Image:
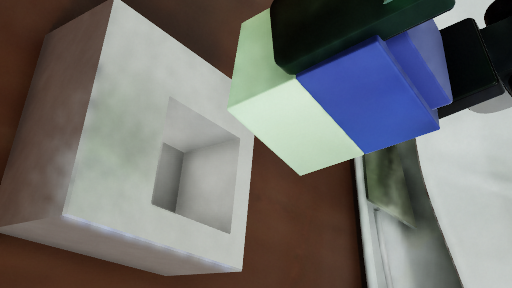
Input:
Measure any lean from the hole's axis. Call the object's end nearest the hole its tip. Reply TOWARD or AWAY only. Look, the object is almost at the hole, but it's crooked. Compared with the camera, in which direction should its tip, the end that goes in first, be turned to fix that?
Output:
AWAY
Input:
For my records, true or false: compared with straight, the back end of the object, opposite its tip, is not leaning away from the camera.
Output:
False
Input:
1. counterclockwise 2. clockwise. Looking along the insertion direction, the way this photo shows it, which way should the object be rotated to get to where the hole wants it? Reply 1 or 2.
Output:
1
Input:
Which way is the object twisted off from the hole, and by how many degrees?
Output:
Clockwise, 11°
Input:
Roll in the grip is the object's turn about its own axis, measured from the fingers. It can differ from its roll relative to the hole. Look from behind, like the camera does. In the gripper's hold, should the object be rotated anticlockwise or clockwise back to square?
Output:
It should be rotated anticlockwise by 10 degrees.
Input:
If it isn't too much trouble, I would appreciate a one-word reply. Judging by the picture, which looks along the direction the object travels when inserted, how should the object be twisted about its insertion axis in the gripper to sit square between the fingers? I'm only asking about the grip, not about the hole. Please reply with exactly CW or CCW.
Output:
CCW
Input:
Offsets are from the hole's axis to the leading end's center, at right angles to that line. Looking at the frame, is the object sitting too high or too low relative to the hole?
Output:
Too high
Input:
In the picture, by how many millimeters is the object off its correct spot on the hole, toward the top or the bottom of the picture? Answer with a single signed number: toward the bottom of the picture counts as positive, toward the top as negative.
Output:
-13.6 mm
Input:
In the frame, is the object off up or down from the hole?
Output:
up
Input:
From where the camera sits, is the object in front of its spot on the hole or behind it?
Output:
behind
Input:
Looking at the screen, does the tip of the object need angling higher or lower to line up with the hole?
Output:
Higher
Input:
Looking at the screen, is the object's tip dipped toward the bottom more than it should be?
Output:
Yes
